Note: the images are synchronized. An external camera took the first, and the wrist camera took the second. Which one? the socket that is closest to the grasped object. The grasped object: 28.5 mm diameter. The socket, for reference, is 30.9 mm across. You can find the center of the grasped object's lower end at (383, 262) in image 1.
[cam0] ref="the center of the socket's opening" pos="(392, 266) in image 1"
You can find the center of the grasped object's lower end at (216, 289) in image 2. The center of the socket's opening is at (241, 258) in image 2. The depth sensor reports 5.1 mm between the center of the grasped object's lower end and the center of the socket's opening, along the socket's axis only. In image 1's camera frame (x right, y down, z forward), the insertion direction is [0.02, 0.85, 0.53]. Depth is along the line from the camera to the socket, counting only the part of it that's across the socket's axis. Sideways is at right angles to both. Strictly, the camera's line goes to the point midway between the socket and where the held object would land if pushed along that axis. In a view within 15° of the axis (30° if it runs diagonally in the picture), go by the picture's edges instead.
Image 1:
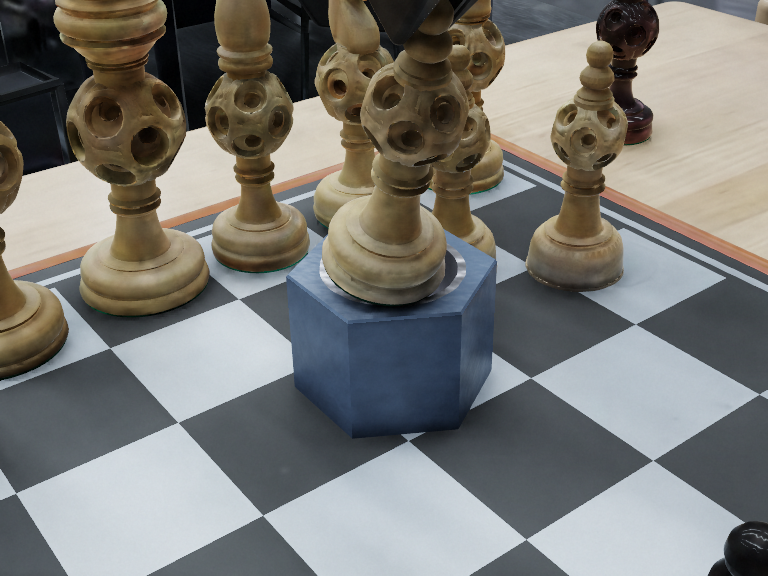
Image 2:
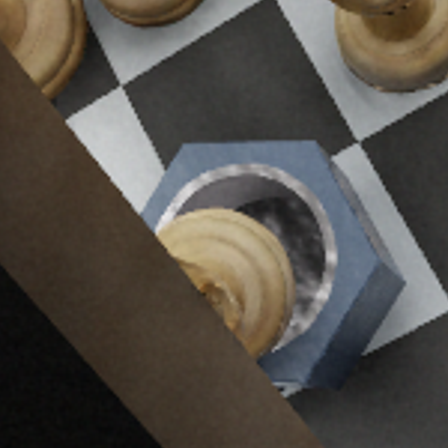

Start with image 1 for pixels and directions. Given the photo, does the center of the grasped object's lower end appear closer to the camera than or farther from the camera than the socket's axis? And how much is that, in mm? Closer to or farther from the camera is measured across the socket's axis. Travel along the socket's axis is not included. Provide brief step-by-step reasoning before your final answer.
Image 1: leading end at (383, 262), socket at (392, 266)
Image 2: leading end at (216, 289), socket at (241, 258)
Let g be the gap along the axis, d the offset away from image 1's camera, and s the offset to the right in image 1
s ≈ -2.2 mm
In image 1 it looks 1.0 mm out along the axis: 0.86 g + 0.51 d = 1.0
In image 2 it looks 6.9 mm across the axis (down is positive): -0.94 d - 0.33 s = 6.9
Solving: g = 5.1 mm, d = -6.6 mm
Answer: 6.6 mm closer

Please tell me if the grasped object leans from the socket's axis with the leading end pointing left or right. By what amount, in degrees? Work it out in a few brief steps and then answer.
Leading end at (383, 262)
50 mm back along its center line: (418, 76)
If it were straight, that would be at (379, 48)
The difference has a component of 38.2 px right
At about 5.06 px/mm, that's 38.2 / 5.06 = 7.5 mm
Its rear end leans asin(7.5 / 50) = 9° that way, so its leading end points left
Answer: 9° left

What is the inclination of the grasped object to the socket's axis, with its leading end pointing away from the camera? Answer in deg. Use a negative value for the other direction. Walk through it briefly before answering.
If it were straight, the grasped object would be seen about 60° from end-on
It's seen about 47° from end-on
Its rear end leans 60 - 47 = 13° closer to the camera, so its leading end points farther from the camera
Answer: +13
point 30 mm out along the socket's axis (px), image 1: (391, 149)
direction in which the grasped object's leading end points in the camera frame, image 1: [-0.14, 0.70, 0.70]
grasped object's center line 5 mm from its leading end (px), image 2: (211, 293)
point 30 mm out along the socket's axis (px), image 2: (190, 231)
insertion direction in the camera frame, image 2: [0.34, 0.18, 0.92]
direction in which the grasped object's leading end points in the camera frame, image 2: [0.23, -0.07, 0.97]
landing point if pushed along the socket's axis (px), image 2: (224, 292)
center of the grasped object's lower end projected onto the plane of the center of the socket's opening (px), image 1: (383, 281)

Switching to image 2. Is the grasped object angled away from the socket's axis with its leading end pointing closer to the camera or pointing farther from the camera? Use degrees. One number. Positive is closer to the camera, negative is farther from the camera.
-12

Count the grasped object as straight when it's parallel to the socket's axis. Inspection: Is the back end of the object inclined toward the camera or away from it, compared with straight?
The back end is inclined 12° toward the camera.
